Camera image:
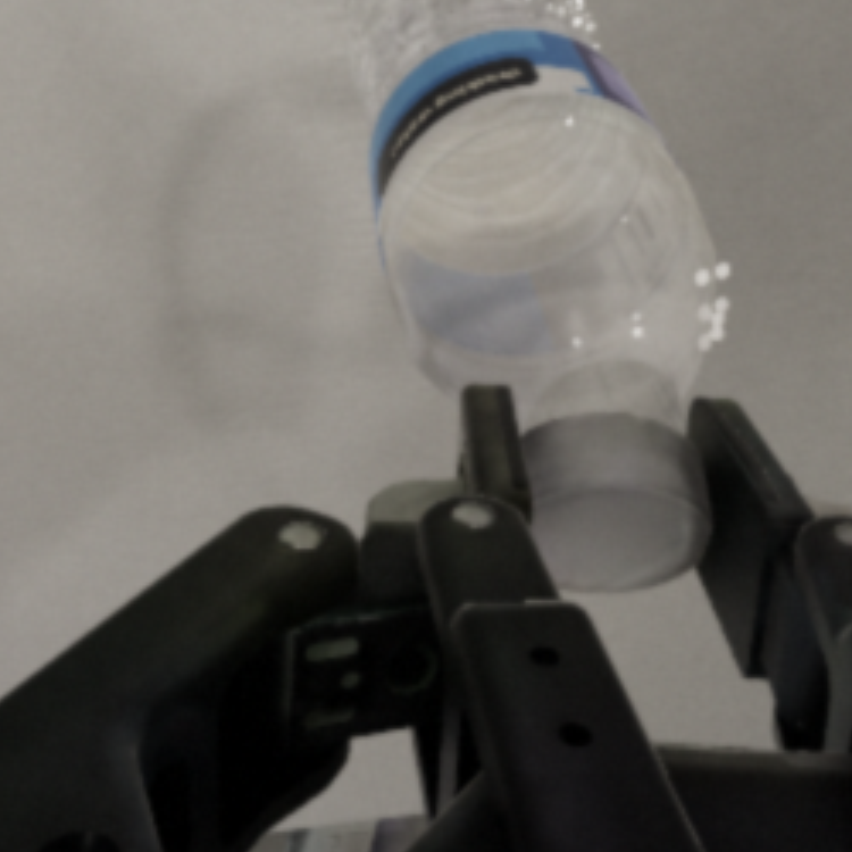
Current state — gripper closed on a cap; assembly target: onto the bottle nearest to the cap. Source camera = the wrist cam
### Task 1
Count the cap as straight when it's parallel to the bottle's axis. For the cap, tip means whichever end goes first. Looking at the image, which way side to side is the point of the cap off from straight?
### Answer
Right

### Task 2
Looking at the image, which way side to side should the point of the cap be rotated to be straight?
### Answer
Left

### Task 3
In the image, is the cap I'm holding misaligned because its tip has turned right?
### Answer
Yes

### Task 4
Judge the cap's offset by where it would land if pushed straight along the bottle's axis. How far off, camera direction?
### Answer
5.3 mm too close to the camera.

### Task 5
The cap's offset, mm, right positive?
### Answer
-3.2 mm

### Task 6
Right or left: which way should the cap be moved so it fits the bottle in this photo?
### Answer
right

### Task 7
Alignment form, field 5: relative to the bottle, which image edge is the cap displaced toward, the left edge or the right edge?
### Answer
Left edge

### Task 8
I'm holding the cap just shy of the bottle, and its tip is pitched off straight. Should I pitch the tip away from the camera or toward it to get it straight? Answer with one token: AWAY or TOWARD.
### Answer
AWAY

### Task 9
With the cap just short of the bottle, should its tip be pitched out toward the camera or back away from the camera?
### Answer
Back away from the camera
